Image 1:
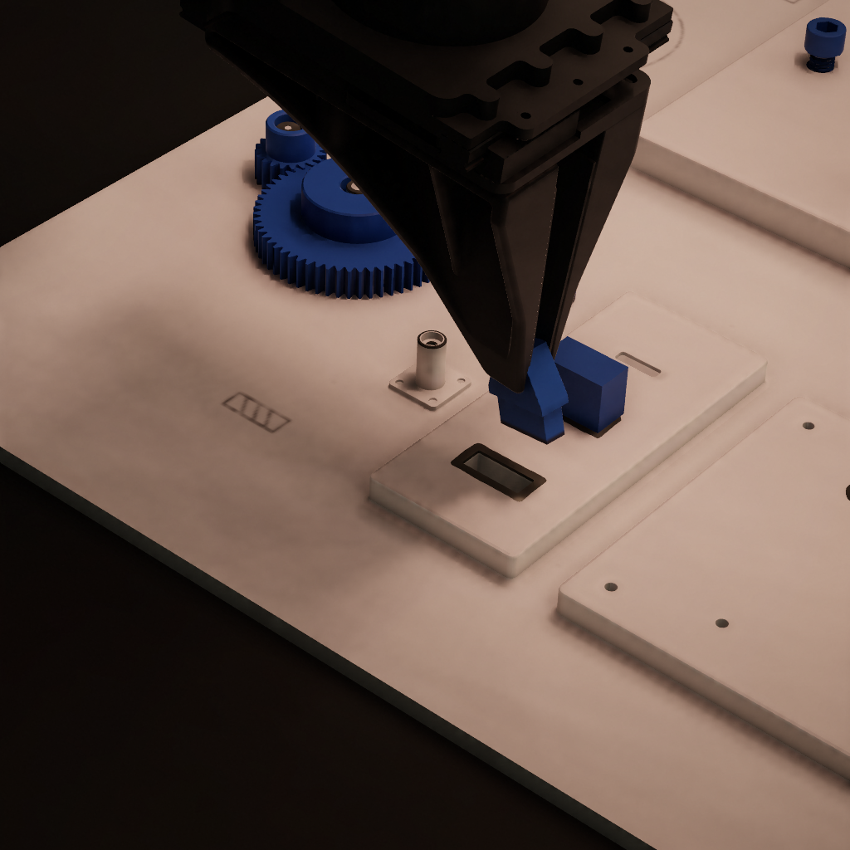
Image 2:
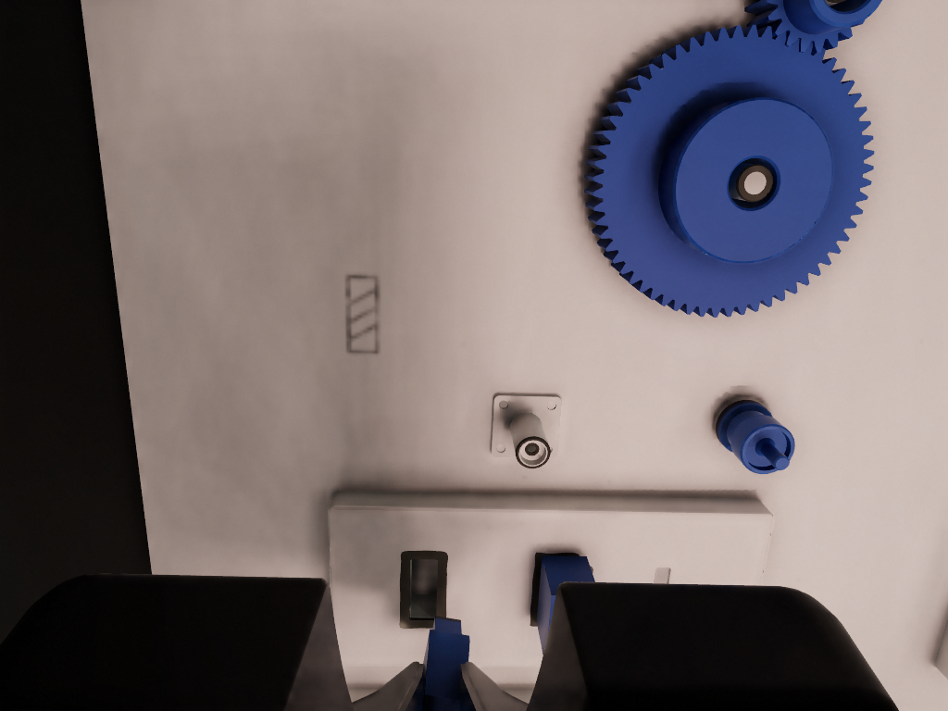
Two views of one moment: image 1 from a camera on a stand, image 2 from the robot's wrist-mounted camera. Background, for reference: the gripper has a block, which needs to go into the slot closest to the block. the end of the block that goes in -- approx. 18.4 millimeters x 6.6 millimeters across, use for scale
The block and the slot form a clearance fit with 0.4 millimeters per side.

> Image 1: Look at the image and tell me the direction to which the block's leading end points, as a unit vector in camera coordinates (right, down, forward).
[0.14, 0.86, 0.50]
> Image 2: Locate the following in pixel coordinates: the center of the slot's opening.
(423, 590)
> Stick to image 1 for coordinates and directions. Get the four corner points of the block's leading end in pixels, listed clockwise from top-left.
(500, 423), (518, 413), (565, 434), (546, 444)
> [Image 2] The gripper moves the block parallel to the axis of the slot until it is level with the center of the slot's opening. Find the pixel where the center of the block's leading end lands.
(441, 611)
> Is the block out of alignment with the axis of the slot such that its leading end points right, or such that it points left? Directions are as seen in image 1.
right
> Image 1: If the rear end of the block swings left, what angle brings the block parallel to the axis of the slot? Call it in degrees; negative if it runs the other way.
-10
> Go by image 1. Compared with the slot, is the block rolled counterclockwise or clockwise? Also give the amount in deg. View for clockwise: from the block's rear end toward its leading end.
9° clockwise
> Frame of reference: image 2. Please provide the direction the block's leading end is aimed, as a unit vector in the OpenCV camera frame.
[-0.04, -0.09, 1.00]
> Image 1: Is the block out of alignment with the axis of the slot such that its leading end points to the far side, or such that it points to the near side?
near side
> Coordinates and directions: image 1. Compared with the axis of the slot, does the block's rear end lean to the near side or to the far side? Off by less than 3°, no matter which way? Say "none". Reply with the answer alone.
far side
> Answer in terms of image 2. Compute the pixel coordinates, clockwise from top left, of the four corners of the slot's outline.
(409, 558), (438, 559), (436, 620), (409, 620)
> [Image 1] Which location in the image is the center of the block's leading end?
(532, 428)
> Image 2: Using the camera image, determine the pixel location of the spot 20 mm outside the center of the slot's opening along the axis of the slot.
(420, 643)
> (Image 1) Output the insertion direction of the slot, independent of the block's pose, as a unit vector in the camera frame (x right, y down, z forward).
[-0.03, 0.79, 0.62]
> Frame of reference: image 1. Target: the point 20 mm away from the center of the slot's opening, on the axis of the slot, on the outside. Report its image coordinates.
(501, 412)
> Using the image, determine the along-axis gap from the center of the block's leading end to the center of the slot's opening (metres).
0.0153
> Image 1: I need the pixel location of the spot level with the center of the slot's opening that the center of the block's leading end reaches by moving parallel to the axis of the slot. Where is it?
(529, 473)
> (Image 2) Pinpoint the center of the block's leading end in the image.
(441, 652)
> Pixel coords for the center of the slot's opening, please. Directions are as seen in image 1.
(498, 471)
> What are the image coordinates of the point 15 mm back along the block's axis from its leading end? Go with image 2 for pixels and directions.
(440, 688)
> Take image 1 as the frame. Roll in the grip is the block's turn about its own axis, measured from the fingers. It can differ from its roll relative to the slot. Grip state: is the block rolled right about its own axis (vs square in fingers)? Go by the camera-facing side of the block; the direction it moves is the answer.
no
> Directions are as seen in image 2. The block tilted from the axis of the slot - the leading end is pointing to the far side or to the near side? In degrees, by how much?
13° to the far side
